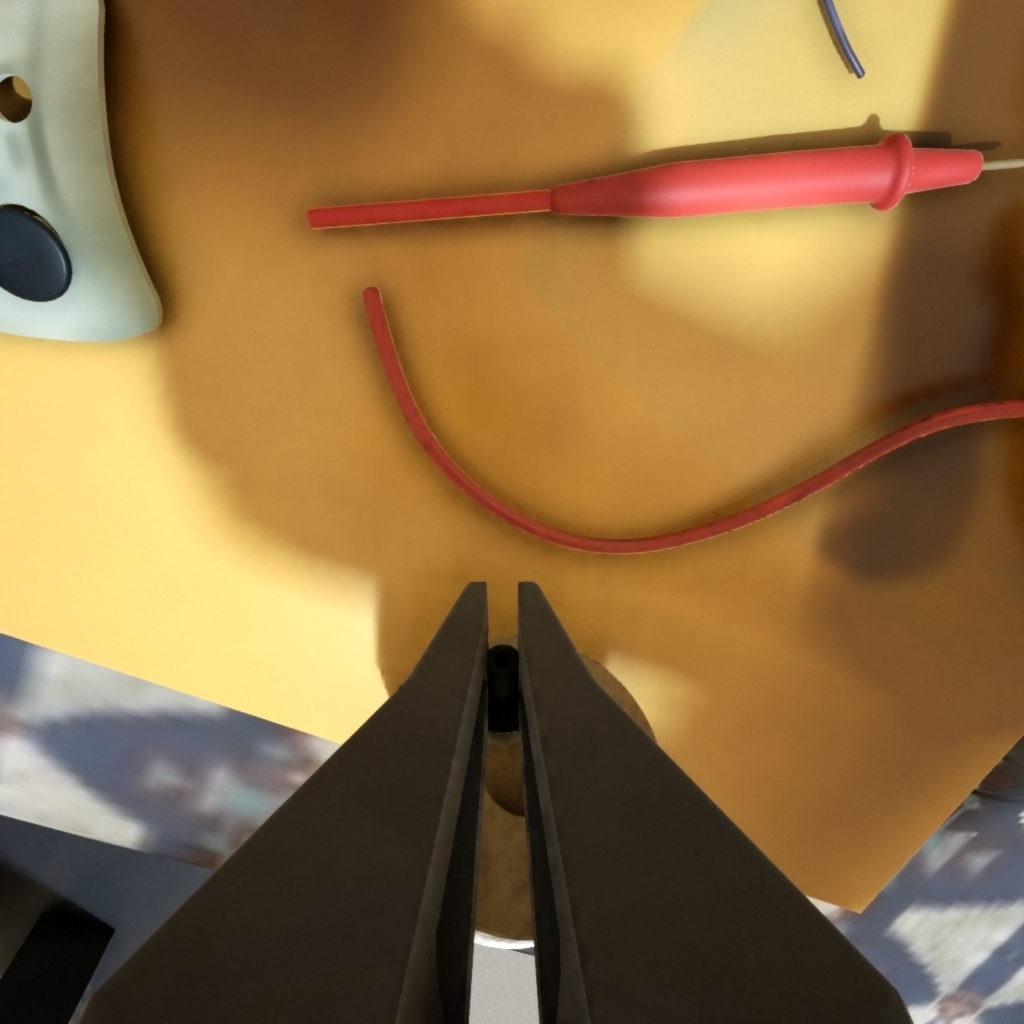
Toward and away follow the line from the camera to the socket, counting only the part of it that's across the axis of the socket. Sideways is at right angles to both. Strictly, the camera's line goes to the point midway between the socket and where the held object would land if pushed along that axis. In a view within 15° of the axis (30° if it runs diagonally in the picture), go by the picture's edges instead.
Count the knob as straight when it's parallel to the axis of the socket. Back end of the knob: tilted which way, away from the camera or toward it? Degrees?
Away from the camera, 2°
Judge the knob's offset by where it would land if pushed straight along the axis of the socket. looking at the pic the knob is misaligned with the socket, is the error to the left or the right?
to the left
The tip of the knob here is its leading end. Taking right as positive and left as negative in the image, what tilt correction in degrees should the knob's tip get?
-12°
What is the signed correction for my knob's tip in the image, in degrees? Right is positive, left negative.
-12°
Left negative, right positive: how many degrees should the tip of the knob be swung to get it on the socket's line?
-12°
